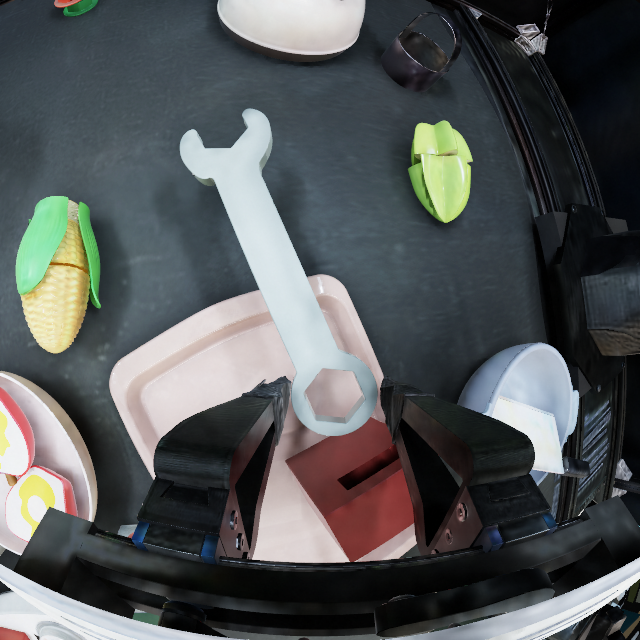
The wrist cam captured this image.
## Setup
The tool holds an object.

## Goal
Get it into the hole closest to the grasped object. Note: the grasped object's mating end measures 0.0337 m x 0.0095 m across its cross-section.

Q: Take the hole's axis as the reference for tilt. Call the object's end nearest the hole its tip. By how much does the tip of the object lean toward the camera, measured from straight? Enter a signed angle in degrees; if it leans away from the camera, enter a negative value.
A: 3°
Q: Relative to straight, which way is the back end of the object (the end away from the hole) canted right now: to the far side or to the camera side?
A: Far side
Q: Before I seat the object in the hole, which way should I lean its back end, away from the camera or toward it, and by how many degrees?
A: Toward the camera, by 3 degrees.
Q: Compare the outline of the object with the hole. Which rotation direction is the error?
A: Clockwise
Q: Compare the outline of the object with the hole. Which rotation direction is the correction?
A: Counterclockwise
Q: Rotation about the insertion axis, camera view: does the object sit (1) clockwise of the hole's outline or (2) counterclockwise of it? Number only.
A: 1
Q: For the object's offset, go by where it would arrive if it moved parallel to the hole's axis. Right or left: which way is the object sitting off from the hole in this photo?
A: left
